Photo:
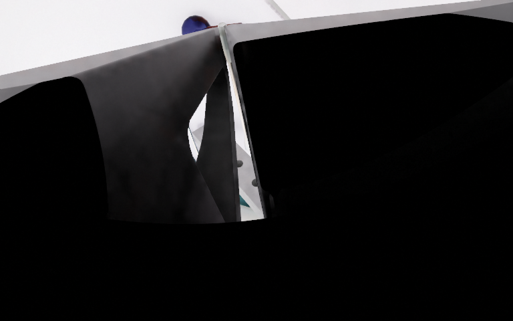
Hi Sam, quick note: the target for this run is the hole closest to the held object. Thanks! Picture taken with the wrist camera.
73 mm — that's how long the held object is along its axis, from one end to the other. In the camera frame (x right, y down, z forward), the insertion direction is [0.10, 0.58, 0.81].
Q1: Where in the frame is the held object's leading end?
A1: [249, 149]
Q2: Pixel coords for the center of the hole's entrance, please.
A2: [256, 182]
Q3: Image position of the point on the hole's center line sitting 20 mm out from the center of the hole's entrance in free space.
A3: [252, 165]
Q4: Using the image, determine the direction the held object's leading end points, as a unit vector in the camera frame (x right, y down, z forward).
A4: [0.09, 0.48, 0.87]
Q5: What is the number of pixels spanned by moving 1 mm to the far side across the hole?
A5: 1.3
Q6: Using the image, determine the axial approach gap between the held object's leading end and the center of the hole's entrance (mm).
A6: 31.3
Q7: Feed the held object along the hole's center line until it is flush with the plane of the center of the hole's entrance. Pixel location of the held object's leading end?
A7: [255, 179]
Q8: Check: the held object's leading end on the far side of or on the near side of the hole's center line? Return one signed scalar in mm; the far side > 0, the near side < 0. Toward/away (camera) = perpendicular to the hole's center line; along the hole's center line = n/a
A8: 2.7
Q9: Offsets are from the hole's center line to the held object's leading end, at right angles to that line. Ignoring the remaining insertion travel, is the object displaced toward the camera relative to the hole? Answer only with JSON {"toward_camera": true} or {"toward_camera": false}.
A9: {"toward_camera": false}
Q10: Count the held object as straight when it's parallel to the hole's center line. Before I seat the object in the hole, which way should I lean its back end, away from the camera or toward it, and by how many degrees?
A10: Away from the camera, by 7 degrees.
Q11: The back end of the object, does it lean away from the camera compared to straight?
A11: No
